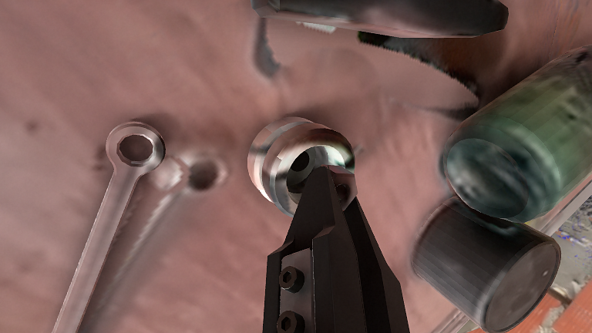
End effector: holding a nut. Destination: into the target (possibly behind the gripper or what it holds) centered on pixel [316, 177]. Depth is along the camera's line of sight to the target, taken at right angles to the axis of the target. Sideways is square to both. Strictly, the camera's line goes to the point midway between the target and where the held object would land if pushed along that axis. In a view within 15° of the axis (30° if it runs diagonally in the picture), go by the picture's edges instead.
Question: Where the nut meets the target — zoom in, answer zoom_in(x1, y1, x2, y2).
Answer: zoom_in(250, 100, 360, 210)
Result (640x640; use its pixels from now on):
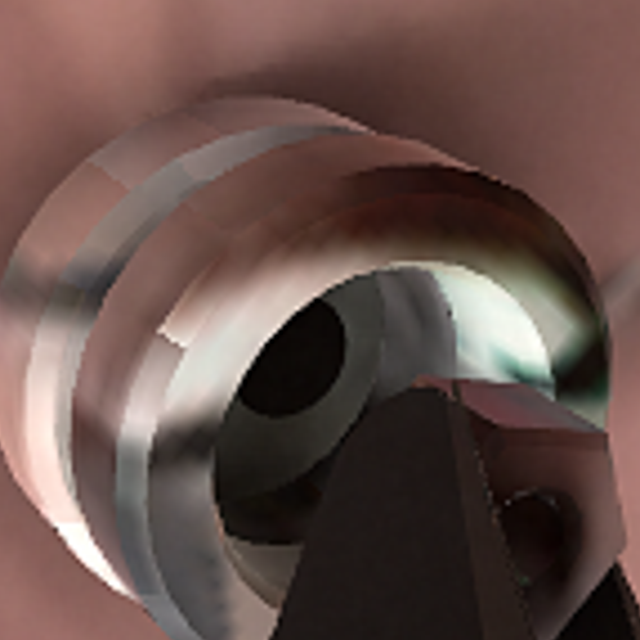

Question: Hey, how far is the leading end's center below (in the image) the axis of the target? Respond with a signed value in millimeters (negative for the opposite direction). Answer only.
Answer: -0.4

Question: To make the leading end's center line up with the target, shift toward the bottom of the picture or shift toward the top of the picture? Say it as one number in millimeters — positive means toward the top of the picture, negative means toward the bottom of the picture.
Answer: -0.4

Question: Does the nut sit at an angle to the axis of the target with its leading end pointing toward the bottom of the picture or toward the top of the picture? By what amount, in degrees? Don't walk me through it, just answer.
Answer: Down, 1°

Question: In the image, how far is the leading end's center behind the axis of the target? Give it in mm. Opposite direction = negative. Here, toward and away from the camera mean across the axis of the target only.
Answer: -1.9

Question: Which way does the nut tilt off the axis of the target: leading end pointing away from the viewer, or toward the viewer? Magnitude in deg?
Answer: 0°

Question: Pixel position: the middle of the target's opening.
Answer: (389, 450)

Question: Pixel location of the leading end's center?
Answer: (438, 480)

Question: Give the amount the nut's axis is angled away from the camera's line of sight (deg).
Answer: 40°

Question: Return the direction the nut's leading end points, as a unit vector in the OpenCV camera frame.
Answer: [-0.45, -0.34, 0.83]

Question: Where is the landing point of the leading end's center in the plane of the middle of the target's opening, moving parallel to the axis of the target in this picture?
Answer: (374, 431)
